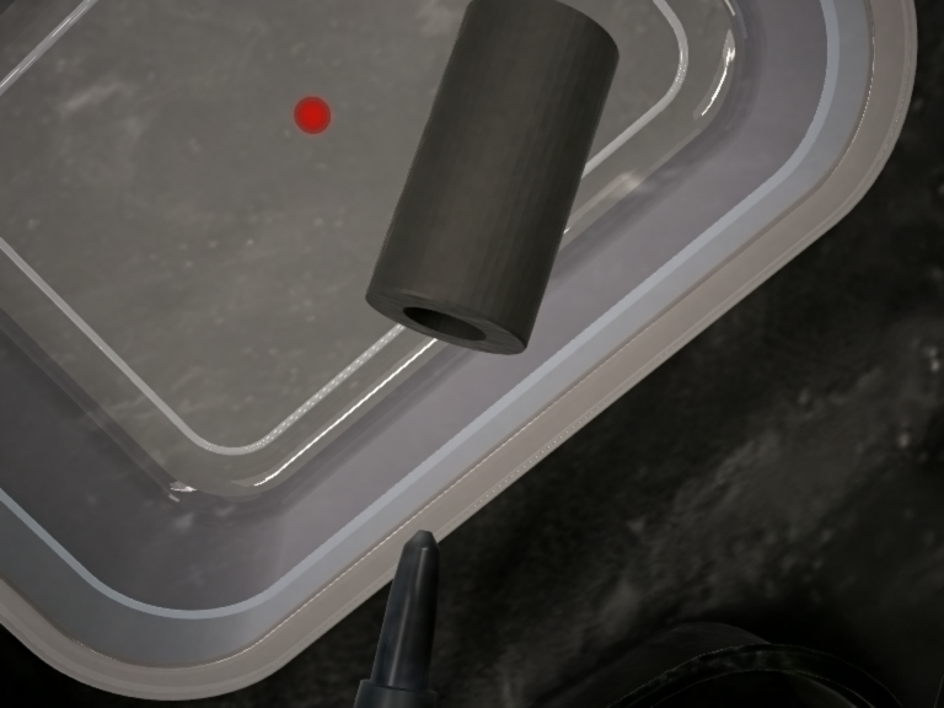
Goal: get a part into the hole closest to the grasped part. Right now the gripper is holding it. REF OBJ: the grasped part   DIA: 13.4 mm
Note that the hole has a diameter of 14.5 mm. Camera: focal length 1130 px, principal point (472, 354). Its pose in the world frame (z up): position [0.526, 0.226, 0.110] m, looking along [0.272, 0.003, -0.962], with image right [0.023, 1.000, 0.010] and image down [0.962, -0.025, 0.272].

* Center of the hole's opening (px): (444, 324)
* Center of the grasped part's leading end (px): (425, 530)
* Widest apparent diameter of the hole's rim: 89 px
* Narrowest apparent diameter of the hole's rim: 19 px
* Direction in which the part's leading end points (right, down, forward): [0.16, -0.97, 0.20]

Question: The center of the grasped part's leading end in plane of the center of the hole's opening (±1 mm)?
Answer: No
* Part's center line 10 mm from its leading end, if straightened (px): (403, 595)
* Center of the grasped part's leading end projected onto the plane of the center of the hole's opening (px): (491, 328)

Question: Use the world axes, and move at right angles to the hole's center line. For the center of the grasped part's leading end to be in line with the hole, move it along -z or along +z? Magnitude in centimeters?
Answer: 0.75 cm -z

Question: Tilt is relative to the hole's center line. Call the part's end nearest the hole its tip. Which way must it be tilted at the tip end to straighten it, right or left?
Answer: right

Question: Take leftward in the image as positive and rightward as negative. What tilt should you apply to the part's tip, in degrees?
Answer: -9°

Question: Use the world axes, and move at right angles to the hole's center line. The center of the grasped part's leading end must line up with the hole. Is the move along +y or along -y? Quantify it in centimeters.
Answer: 0.75 cm -y

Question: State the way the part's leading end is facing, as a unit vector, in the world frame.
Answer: [-0.87, 0.18, -0.45]

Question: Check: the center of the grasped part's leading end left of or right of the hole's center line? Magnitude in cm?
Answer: 0.73 cm right

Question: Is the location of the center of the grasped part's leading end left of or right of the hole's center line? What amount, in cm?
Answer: 0.73 cm right

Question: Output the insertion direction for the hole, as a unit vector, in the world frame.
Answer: [-0.83, 0.33, -0.44]

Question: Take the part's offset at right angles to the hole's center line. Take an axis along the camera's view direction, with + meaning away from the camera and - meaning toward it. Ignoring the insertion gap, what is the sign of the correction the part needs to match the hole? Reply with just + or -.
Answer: +

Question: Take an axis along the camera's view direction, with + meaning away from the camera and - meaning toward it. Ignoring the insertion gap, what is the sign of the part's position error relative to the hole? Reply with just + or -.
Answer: -

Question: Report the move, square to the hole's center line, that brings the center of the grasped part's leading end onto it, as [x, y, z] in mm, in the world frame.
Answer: [1.0, -7.5, -7.5]
